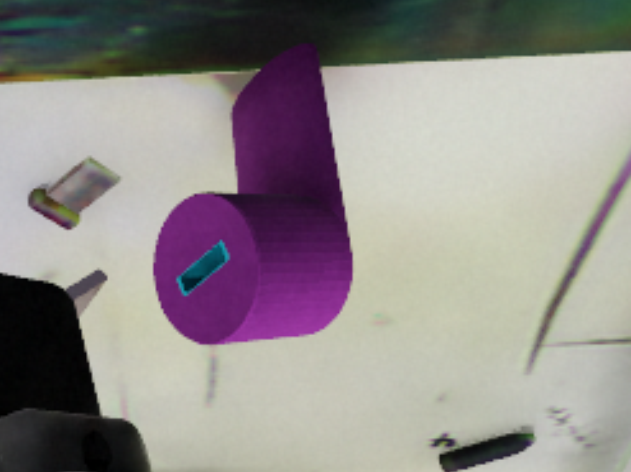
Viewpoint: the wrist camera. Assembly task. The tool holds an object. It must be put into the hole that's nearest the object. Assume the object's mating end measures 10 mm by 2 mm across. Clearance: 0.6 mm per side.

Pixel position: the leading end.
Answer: (88, 294)
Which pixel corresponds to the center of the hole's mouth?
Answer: (202, 269)
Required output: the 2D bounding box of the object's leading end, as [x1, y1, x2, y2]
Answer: [69, 268, 109, 320]
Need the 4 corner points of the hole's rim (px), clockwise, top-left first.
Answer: (179, 277), (219, 243), (226, 260), (186, 294)
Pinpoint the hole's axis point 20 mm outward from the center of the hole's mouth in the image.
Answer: (106, 272)
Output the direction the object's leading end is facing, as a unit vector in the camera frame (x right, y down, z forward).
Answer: [0.55, -0.36, 0.75]
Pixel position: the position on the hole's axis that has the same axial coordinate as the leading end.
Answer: (82, 273)
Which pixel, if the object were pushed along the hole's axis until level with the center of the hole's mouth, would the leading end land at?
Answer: (209, 288)
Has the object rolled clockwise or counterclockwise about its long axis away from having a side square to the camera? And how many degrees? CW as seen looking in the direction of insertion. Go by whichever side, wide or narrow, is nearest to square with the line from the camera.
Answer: 17° counterclockwise
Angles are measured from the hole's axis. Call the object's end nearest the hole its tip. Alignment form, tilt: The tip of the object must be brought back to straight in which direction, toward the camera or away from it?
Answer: The tip must be brought back 15° toward the camera.
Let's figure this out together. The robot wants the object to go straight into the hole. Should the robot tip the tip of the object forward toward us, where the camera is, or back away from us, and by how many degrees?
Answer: Forward toward us, 15 degrees.
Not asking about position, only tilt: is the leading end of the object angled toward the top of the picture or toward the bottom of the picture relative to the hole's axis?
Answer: up
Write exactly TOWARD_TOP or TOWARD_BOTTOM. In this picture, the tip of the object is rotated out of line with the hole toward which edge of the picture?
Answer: TOWARD_TOP
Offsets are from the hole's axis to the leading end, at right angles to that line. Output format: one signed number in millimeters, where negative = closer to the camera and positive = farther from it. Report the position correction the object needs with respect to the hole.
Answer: 1
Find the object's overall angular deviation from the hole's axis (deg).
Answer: 24
